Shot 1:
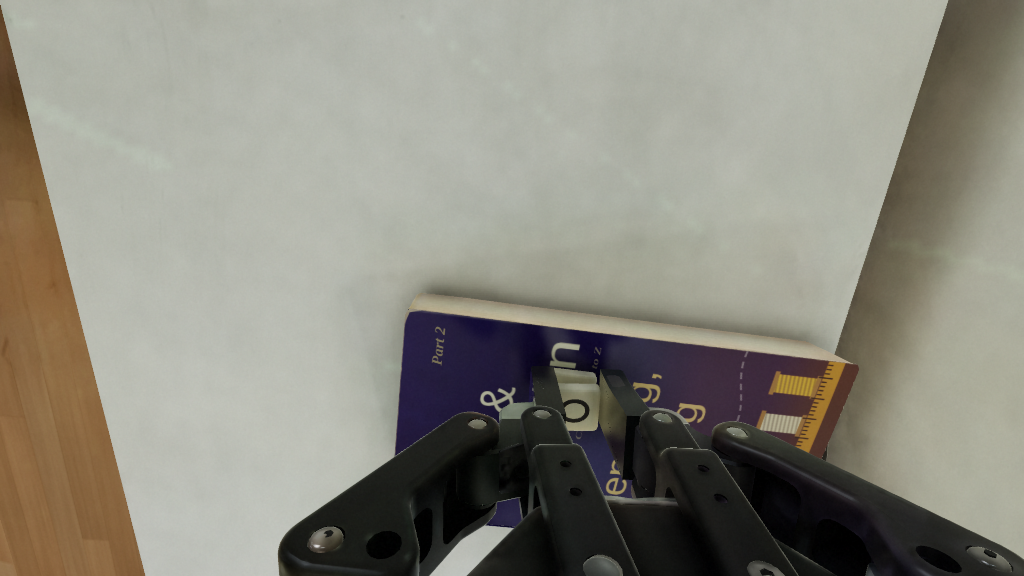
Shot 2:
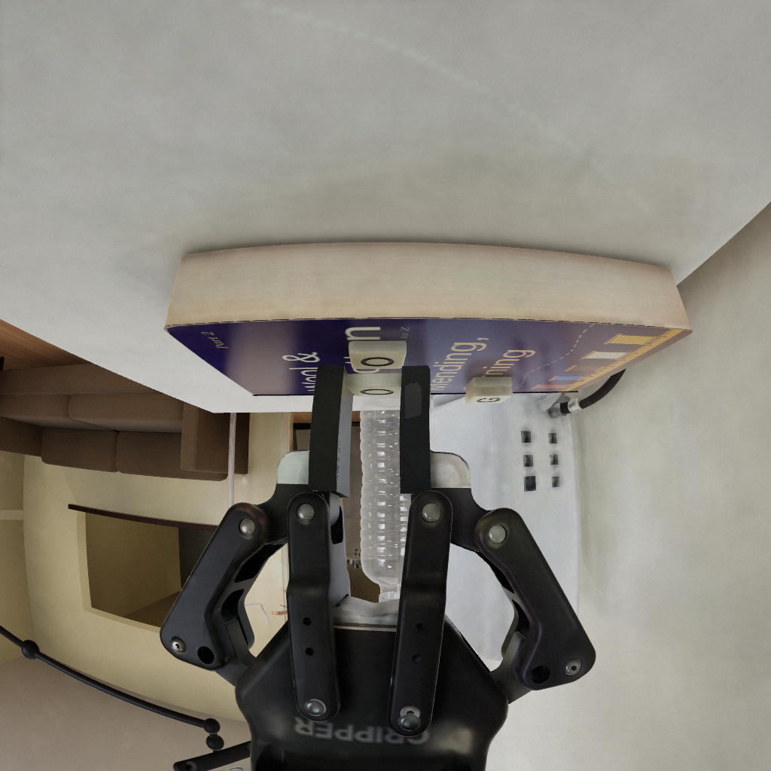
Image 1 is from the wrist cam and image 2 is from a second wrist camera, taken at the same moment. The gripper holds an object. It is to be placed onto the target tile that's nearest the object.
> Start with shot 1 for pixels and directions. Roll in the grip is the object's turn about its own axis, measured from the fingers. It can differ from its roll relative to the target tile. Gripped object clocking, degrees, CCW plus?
+2°
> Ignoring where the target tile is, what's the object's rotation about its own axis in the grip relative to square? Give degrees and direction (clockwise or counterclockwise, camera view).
2° counterclockwise
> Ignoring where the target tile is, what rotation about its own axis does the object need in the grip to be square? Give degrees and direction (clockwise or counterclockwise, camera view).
2° clockwise
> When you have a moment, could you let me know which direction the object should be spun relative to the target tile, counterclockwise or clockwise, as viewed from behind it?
Clockwise
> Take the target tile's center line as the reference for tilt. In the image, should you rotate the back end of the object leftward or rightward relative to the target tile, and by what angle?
Rightward, 2°
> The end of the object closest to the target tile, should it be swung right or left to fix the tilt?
It should be swung left.
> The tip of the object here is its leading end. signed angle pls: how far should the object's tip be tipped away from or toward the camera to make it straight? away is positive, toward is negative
+2°
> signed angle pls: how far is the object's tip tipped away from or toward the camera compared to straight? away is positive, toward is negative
-2°
